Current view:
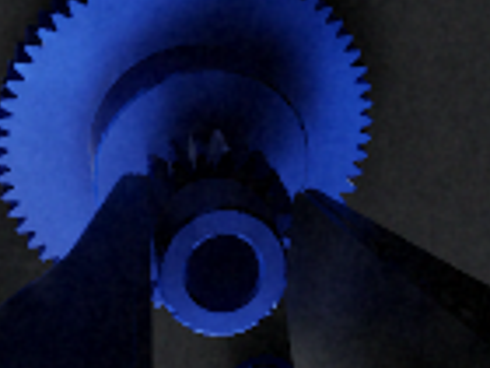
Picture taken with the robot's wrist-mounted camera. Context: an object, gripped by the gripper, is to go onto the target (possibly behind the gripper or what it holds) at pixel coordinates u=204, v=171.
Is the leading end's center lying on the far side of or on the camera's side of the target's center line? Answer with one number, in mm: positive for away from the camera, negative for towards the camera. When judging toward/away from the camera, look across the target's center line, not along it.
1

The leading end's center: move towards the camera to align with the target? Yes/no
Yes

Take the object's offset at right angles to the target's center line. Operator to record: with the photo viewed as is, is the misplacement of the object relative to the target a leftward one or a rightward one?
Leftward

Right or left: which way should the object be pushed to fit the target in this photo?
It should be pushed to the right.

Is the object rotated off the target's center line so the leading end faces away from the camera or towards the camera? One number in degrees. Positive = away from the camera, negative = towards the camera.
13

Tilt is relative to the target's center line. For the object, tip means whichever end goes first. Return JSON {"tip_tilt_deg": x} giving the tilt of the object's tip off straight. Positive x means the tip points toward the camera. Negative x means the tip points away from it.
{"tip_tilt_deg": -13}
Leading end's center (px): (206, 207)
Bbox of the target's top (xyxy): [92, 67, 309, 269]
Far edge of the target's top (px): (237, 259)
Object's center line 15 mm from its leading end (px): (218, 252)
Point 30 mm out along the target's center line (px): (255, 304)
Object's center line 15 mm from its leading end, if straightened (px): (230, 274)
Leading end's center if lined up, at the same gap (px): (214, 198)
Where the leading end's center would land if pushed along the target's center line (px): (196, 181)
